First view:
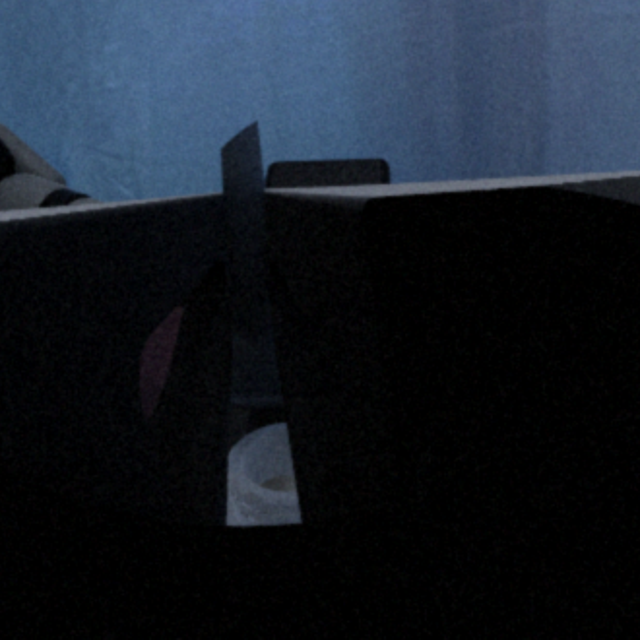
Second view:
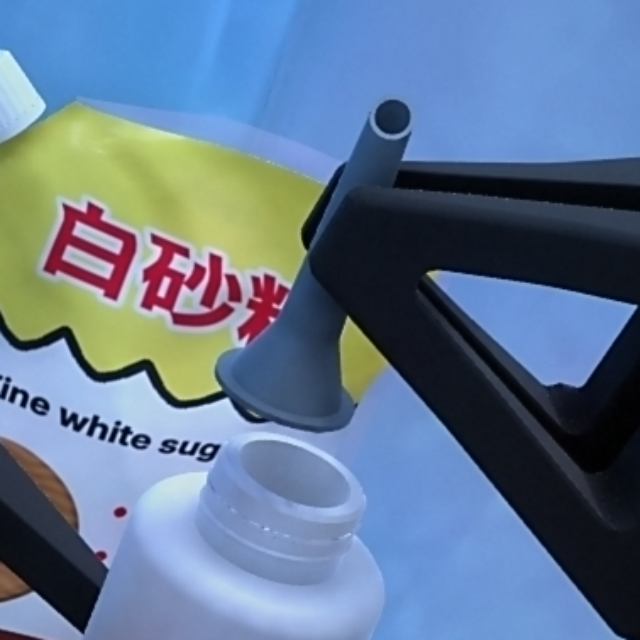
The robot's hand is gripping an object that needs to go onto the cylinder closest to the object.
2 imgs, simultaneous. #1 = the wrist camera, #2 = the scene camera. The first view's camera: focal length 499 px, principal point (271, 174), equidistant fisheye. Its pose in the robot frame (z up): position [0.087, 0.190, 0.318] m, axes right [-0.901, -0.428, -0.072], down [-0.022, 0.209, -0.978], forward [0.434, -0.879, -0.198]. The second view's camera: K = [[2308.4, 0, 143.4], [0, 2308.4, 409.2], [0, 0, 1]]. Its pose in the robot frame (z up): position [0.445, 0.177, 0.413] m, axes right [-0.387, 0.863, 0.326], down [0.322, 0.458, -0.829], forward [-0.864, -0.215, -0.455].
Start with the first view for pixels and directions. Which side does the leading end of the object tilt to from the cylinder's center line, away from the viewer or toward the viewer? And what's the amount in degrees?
toward, 1.2 degrees

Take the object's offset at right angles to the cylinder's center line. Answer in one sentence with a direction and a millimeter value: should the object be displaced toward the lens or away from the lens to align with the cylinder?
It should be displaced 8.4 mm toward the lens.

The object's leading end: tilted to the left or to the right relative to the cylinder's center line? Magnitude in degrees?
left, 0.5 degrees

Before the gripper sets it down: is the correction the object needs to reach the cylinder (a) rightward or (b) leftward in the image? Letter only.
a

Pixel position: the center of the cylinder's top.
(288, 457)

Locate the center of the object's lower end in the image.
(259, 375)

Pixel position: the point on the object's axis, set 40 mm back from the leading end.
(242, 177)

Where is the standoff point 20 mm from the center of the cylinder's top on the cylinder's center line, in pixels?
(282, 379)

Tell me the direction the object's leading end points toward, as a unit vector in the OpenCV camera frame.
[0.06, 0.98, 0.18]

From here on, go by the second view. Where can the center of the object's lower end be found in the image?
(283, 391)

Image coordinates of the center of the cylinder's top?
(295, 472)

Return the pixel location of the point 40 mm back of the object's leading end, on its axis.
(374, 161)

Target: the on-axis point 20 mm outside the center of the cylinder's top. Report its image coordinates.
(340, 367)

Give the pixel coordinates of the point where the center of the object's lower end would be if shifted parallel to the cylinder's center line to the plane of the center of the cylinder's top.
(248, 474)

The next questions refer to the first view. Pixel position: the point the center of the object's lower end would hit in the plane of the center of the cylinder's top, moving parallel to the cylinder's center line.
(265, 433)

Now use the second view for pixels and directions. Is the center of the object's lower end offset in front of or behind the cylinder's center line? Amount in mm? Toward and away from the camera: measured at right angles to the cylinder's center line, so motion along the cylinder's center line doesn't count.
in front, 6.7 mm

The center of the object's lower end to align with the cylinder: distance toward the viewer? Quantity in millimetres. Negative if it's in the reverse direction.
-6.7

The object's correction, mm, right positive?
6.7 mm

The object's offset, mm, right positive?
-6.7 mm
